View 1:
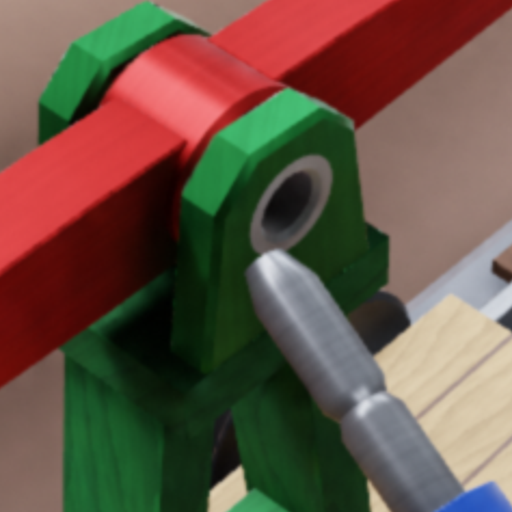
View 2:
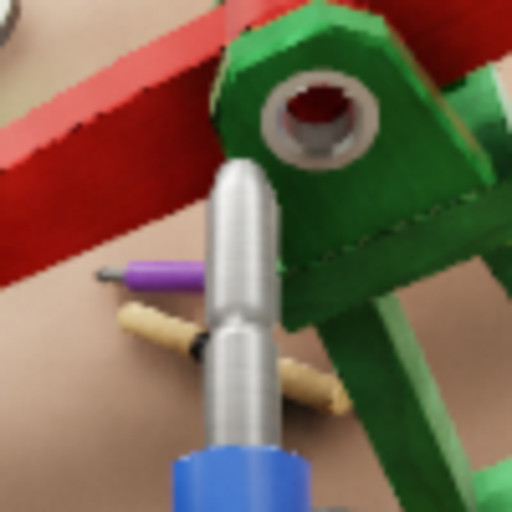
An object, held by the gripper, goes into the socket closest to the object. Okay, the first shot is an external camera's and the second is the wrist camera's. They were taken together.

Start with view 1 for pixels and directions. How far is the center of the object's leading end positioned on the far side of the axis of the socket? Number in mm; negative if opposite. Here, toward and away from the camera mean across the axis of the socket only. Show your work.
View 1: leading end at (264, 262), socket at (290, 205)
View 2: leading end at (241, 172), socket at (319, 120)
Let g be the gap along the axis, d the offset away from view 1's camera, and s the offset downward in view 1
s ≈ 6.3 mm
In view 1 it looks 1.0 mm out along the axis: 0.87 g + 0.5 d - 0.01 s = 1.0
In view 2 it looks -8.3 mm across the axis (right is positive): 0.84 d - 0.55 s = -8.3
Solving: g = 4.5 mm, d = -5.8 mm
=> -5.8
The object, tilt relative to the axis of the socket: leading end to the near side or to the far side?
Near side
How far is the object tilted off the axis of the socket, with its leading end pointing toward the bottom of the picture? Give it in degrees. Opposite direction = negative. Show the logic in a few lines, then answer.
Leading end at (264, 262)
20 mm back along its center line: (375, 424)
If it were straight, that would be at (417, 363)
The difference has a component of 75.0 px toward the bottom of the picture
At about 10.48 px/mm, that's 75.0 / 10.48 = 7.2 mm
Its rear end leans asin(7.2 / 20) = 21° that way, so its leading end points toward the top of the picture
=> -21
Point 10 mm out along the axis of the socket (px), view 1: (363, 252)
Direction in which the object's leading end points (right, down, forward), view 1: [-0.59, -0.78, 0.21]
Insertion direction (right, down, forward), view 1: [-0.82, -0.48, 0.33]
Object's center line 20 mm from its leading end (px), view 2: (241, 354)
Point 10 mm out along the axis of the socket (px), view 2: (326, 176)
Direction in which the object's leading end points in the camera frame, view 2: [-0.01, -0.89, 0.46]
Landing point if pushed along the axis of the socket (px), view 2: (241, 146)
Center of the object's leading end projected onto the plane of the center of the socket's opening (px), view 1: (231, 240)
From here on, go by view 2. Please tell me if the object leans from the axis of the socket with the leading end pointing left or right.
Right
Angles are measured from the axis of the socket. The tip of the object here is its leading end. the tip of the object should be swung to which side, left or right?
left
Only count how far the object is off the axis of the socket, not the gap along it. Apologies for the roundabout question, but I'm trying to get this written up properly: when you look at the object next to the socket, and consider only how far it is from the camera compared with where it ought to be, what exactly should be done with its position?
Move it closer to the camera
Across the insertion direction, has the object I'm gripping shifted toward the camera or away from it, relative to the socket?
It has shifted away from the camera.
